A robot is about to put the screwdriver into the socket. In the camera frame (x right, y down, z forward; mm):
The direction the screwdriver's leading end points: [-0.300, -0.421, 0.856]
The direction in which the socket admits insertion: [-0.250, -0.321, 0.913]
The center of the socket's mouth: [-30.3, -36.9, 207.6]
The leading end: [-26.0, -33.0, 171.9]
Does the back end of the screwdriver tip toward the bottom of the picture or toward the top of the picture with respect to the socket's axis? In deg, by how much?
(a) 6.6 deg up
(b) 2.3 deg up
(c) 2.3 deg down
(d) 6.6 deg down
d
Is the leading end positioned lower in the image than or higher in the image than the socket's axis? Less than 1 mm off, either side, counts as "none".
higher
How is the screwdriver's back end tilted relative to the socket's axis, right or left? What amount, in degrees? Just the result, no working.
3.0 deg right
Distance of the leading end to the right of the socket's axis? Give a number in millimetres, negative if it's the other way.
-5
